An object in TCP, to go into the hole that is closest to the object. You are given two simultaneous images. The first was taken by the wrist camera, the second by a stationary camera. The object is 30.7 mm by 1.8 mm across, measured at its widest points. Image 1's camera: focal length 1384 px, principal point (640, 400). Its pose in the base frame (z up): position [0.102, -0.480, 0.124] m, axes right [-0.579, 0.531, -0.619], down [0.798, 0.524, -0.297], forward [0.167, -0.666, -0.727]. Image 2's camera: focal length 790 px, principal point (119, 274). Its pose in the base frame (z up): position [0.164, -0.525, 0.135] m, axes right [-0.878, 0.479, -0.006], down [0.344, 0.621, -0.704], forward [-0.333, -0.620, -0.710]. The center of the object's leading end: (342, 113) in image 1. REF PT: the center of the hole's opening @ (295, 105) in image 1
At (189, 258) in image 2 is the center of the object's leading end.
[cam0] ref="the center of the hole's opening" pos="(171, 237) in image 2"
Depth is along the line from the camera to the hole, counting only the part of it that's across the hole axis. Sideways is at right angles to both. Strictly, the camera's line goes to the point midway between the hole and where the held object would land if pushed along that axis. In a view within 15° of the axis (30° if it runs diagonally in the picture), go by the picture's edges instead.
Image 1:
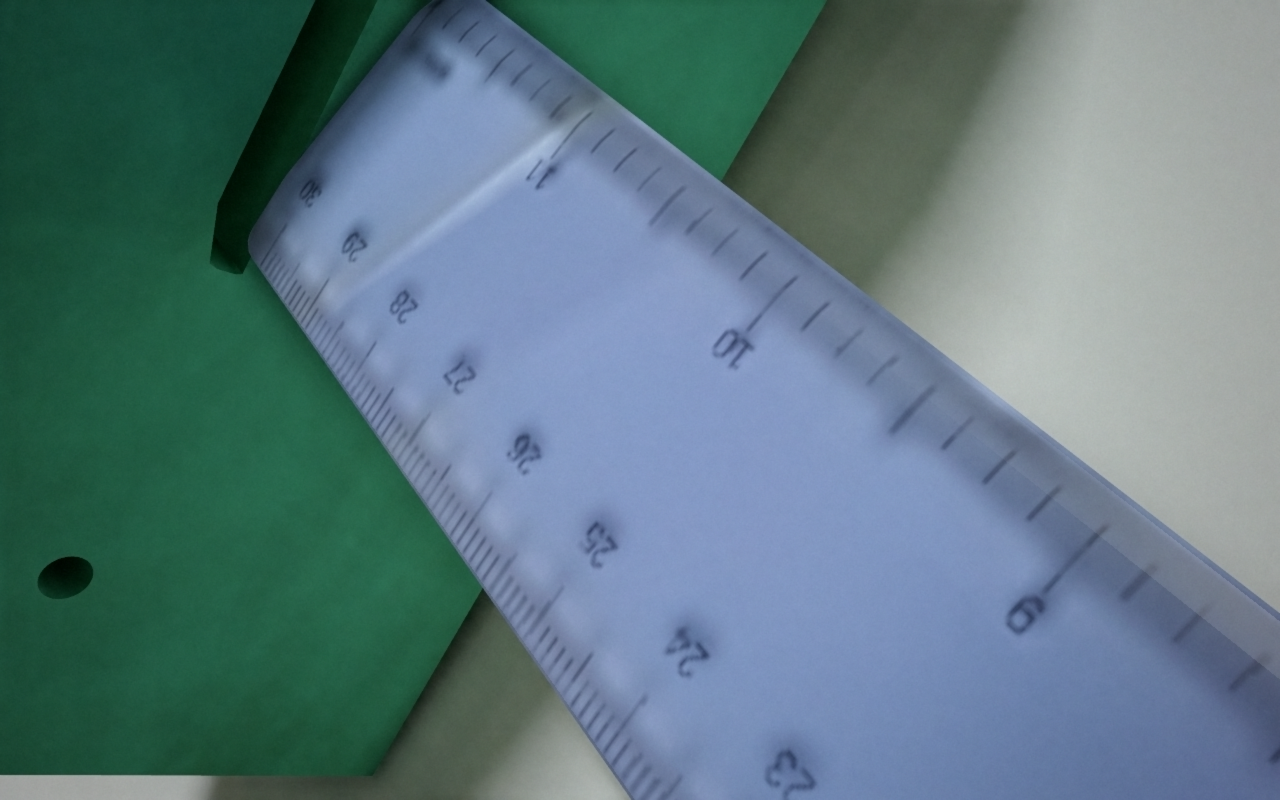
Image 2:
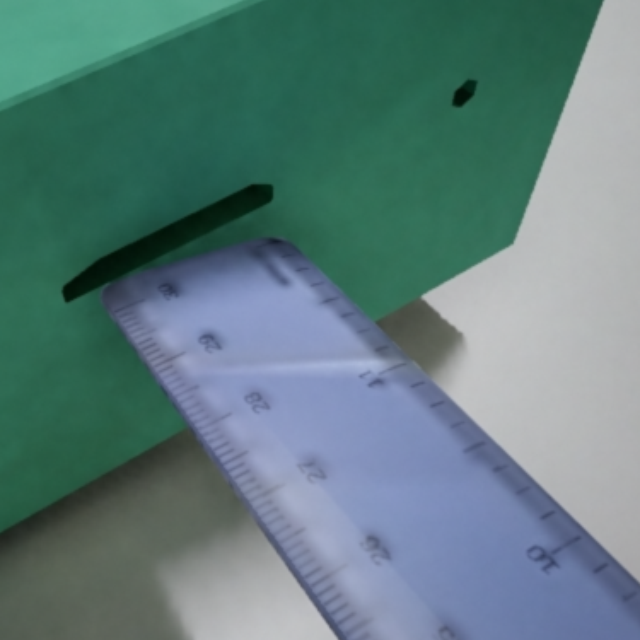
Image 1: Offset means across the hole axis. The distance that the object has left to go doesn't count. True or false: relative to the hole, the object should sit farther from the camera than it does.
False
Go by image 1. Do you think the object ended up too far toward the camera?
No
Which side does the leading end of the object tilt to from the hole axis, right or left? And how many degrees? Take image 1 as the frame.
1 deg right
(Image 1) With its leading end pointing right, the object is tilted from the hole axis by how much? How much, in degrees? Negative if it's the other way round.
+1
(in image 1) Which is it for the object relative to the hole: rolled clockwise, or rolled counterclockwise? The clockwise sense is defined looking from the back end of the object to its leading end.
clockwise
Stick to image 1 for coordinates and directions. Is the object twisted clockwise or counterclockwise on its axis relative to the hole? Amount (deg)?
12 deg clockwise
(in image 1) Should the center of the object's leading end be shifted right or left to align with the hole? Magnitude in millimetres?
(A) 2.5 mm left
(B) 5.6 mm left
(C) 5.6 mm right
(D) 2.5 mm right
A
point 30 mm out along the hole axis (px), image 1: (442, 258)
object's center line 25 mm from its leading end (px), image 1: (461, 239)
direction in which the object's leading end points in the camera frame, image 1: [-0.51, -0.53, 0.67]
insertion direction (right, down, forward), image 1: [-0.53, -0.52, 0.67]
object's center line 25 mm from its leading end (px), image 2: (297, 383)
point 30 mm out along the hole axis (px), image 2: (307, 391)
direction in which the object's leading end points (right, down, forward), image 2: [-0.47, -0.62, 0.64]
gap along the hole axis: 2.2 mm
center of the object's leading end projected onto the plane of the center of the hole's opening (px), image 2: (181, 249)
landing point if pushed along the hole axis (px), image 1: (333, 103)
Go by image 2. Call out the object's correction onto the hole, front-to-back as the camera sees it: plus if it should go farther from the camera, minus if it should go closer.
-3.5 mm
